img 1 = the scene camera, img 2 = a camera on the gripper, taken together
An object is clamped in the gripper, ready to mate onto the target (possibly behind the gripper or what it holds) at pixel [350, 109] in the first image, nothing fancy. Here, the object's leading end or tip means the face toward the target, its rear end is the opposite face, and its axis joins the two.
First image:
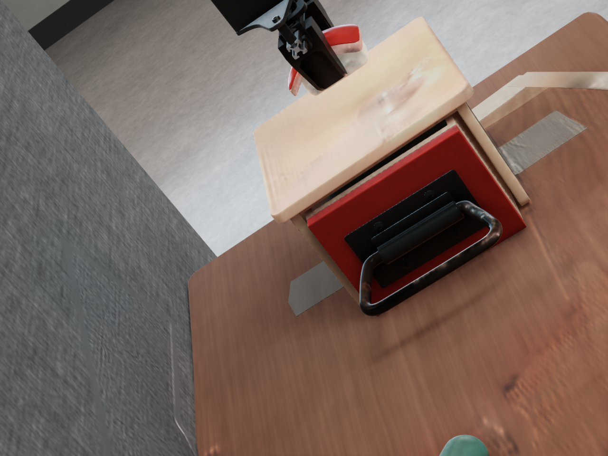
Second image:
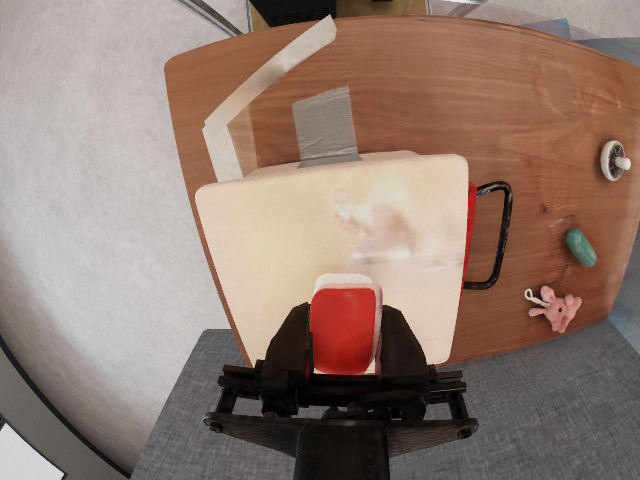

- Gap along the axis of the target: 27 mm
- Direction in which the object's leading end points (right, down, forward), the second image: [0.08, -0.43, 0.90]
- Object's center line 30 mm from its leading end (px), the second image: (342, 353)

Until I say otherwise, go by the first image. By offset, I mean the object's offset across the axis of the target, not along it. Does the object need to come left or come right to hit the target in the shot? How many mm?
Left, 9 mm

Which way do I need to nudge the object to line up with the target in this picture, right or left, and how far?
Left, 9 mm
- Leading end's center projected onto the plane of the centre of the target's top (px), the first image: (361, 102)
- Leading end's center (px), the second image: (343, 310)
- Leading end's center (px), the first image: (340, 73)
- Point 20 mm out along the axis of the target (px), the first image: (335, 88)
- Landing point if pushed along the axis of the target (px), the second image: (342, 282)

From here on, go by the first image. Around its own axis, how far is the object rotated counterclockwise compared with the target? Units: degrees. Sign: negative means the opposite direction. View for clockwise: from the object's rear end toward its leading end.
-7.3

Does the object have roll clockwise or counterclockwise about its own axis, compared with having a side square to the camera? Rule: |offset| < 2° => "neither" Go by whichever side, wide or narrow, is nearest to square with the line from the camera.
Clockwise
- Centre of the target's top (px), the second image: (343, 295)
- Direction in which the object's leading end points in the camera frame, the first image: [0.58, 0.71, 0.40]
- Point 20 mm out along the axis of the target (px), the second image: (343, 316)
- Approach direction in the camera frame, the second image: [0.05, -0.41, 0.91]
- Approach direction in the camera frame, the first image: [0.56, 0.71, 0.43]

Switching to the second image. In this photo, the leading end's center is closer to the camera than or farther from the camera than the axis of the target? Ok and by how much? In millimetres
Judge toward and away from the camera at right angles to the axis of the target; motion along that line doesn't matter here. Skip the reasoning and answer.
Closer, 9 mm

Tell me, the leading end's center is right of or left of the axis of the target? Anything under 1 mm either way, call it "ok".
ok
